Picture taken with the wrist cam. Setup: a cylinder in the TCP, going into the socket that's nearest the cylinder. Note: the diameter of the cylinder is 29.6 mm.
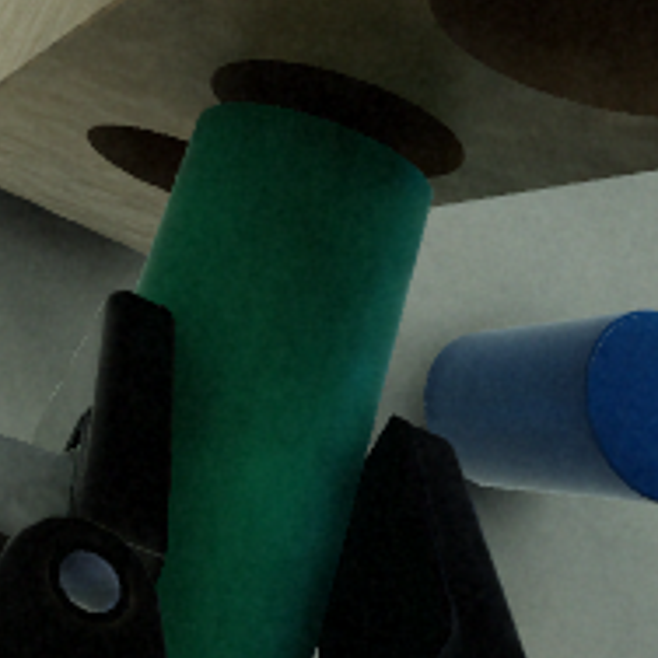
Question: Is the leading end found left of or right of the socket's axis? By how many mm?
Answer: 1.1 mm left
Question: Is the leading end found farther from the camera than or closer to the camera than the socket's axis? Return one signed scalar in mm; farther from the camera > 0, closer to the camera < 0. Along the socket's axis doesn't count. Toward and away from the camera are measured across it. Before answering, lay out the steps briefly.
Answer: Leading end at [313, 155], socket at [334, 122]
Gap along the axis ≈ 2.6 mm
Pushed straight in, it lands at [320, 135]
Its miss has a component of 17.1 px farther from the camera
Scale that way ≈ 2.75 px/mm
Offset = 17.1 / 2.75 = 6.2 mm
Final answer: 6.2
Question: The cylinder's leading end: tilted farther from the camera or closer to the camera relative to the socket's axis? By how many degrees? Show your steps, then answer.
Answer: If it were straight, the cylinder would be seen about 72° from end-on
It's seen about 73° from end-on
Its back end leans 73 - 72 = 1° farther from the camera, so its leading end points closer to the camera
Final answer: 1° closer
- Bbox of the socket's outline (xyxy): [210, 59, 463, 178]
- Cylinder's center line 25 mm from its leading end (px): [249, 361]
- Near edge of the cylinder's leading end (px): [325, 116]
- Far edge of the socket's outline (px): [322, 160]
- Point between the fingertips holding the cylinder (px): [232, 432]
